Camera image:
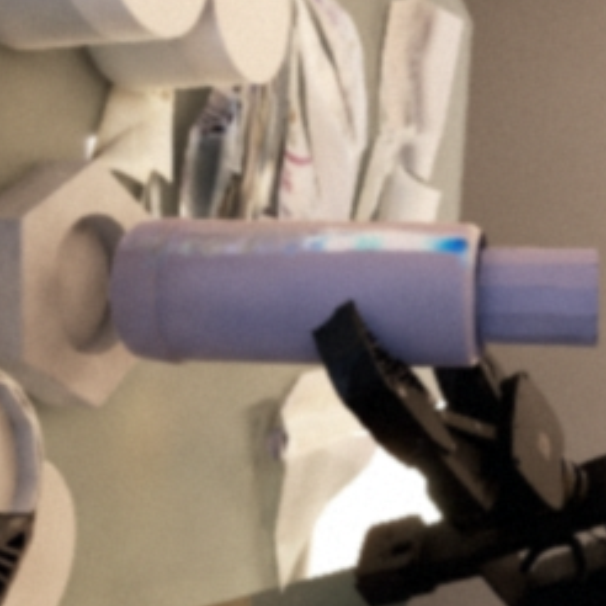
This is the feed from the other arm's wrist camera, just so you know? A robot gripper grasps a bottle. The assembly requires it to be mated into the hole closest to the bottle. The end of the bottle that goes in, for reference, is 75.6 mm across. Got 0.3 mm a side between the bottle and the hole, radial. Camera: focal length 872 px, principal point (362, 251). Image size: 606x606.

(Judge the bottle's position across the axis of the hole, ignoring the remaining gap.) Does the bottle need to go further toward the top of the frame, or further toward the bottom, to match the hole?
Further toward the top
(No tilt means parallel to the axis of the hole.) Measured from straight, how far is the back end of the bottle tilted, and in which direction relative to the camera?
5.3°, away from the camera
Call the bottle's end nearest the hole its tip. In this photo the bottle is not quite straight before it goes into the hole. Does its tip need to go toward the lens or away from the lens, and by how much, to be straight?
Away from the lens, 5.3°
